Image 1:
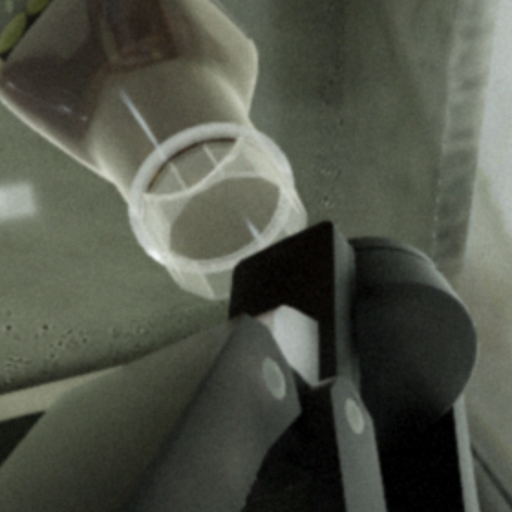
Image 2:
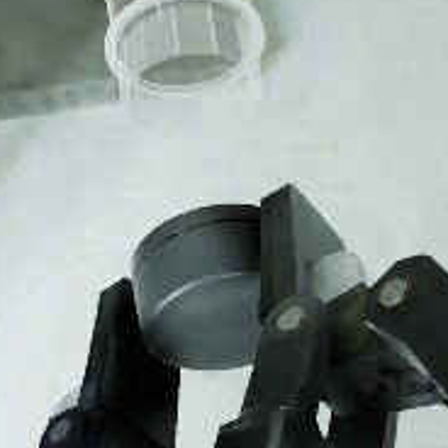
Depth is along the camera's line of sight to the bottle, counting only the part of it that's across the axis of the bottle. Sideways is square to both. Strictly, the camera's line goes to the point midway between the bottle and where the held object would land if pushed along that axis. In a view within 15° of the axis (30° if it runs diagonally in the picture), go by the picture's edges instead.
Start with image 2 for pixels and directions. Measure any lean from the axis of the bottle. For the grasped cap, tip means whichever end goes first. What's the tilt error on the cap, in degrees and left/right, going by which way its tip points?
4° left

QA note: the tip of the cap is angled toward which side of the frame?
Left

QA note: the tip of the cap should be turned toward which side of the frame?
Right

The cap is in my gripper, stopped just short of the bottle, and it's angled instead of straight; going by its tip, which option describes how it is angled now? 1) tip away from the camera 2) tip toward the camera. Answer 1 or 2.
1

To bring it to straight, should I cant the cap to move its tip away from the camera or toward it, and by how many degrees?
Tip toward the camera, 6°

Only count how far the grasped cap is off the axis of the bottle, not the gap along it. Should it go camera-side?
Yes.
